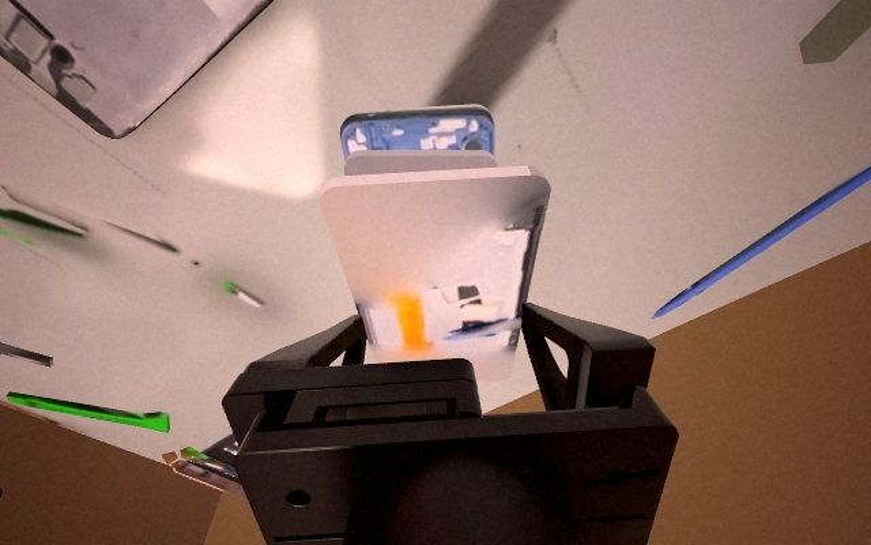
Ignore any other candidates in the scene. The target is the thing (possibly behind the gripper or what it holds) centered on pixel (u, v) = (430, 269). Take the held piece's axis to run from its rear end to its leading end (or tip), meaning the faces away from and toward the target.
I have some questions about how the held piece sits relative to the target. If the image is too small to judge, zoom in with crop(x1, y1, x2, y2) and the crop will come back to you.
crop(180, 0, 700, 520)
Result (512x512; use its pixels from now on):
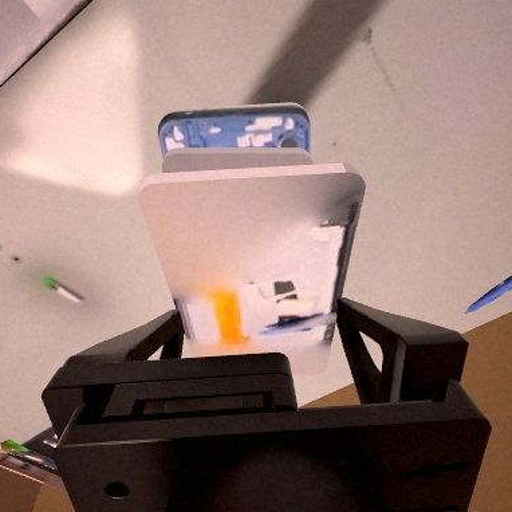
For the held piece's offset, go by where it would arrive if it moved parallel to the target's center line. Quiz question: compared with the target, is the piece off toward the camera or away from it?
Toward it
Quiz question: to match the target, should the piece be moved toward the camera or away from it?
Away from it
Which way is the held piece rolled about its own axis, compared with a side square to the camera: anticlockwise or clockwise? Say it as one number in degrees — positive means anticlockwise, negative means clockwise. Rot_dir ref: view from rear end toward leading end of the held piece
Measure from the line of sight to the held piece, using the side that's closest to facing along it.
-0.6
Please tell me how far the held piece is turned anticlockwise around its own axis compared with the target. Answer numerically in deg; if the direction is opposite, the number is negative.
-0.3
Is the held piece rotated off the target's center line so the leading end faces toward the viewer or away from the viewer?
toward
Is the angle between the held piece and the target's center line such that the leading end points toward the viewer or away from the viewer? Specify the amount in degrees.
7.3° toward
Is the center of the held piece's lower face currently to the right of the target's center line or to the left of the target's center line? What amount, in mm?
5 mm right
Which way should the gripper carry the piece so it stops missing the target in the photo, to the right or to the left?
It should carry it to the left.
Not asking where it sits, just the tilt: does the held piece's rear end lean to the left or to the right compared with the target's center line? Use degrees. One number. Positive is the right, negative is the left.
0.5
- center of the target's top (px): (246, 265)
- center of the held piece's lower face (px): (258, 299)
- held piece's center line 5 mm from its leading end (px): (258, 307)
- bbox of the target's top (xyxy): [164, 152, 313, 342]
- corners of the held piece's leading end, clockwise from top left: (135, 174), (365, 158), (323, 365), (200, 373)
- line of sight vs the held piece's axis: 52.8°
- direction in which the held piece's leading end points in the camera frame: [-0.05, -0.74, 0.67]
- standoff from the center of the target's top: 42 mm
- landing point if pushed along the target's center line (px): (254, 248)
